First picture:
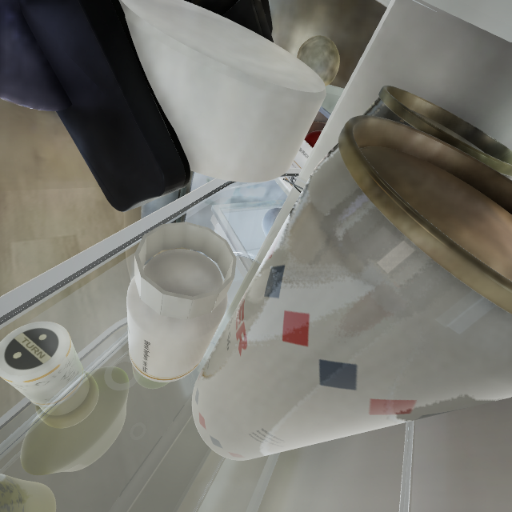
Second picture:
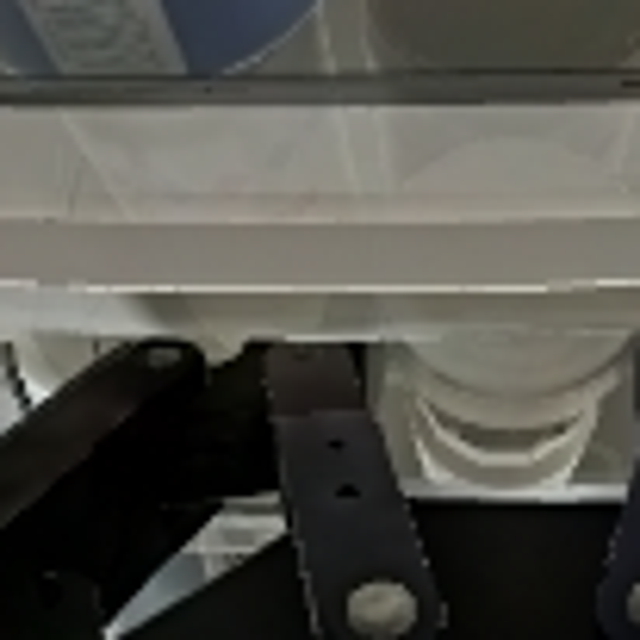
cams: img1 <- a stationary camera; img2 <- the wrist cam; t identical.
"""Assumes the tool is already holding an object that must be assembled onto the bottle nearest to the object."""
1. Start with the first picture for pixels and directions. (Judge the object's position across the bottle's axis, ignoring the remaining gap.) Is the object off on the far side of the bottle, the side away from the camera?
Yes
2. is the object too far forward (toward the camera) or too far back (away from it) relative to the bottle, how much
too far back, 1.8 mm
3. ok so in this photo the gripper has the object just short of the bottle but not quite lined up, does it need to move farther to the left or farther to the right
farther to the right
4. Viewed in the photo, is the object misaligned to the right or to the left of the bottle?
Left
